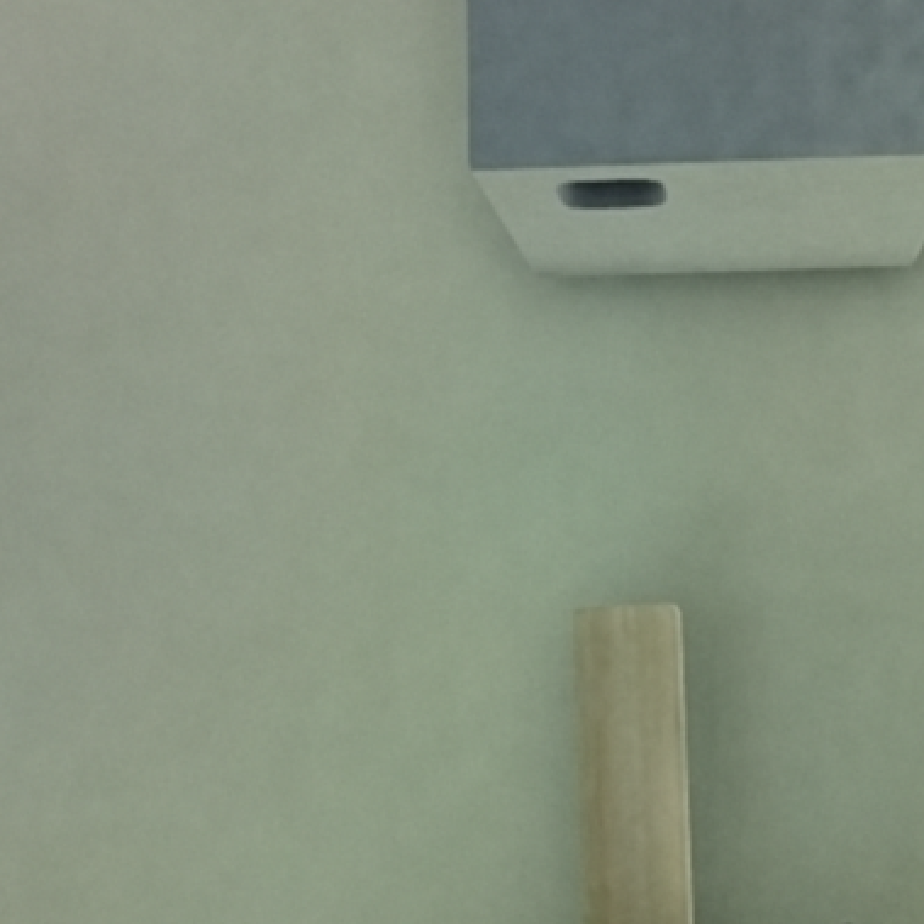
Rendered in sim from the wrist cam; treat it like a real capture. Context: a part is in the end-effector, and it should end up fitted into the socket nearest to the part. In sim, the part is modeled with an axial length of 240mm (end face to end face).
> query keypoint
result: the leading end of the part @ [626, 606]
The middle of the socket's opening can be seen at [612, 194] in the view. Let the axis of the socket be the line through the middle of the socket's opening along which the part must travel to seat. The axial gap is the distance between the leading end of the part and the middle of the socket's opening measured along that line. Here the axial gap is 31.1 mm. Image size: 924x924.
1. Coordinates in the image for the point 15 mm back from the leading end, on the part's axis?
[634, 817]

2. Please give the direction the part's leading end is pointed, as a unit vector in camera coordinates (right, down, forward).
[-0.04, -0.99, 0.10]

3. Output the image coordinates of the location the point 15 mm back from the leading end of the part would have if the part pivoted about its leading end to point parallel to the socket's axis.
[630, 817]

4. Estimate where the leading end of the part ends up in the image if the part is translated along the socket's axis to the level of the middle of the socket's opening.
[618, 185]
